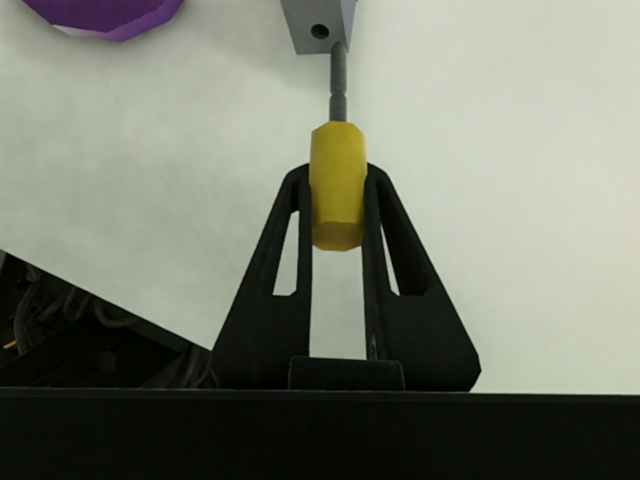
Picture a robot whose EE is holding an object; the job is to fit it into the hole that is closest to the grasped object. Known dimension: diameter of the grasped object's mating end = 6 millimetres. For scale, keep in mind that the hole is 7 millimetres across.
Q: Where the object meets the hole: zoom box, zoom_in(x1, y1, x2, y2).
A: zoom_in(280, 20, 390, 130)
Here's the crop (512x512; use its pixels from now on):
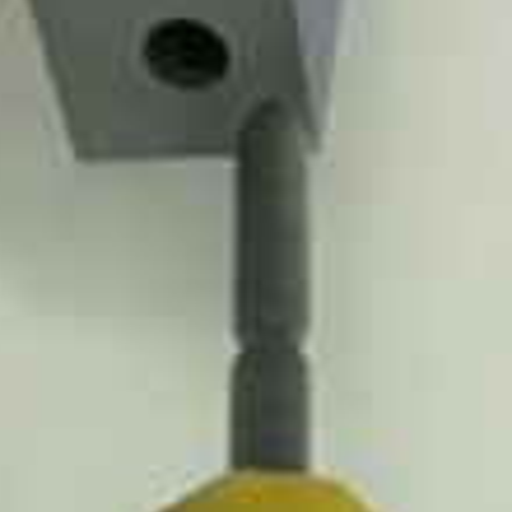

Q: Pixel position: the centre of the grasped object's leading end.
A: [272, 115]

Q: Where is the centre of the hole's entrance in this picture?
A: [186, 55]

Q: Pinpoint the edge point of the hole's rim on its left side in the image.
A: [143, 46]

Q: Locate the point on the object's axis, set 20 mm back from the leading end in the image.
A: [270, 285]

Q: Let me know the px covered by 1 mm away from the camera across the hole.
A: 10.0

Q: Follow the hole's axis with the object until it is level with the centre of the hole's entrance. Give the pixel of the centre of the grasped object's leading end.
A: [277, 88]

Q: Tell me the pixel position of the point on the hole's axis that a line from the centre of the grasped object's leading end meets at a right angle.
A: [181, 82]

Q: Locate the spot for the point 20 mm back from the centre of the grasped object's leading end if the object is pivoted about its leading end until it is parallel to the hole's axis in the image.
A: [242, 318]

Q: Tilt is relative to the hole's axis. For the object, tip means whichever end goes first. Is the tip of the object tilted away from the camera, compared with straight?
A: Yes

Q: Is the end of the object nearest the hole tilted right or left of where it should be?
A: left

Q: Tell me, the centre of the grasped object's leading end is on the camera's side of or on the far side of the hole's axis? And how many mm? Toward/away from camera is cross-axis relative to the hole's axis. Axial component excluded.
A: 1.6 mm to the far side

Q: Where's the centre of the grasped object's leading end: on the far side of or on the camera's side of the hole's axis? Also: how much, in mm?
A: 1.6 mm to the far side
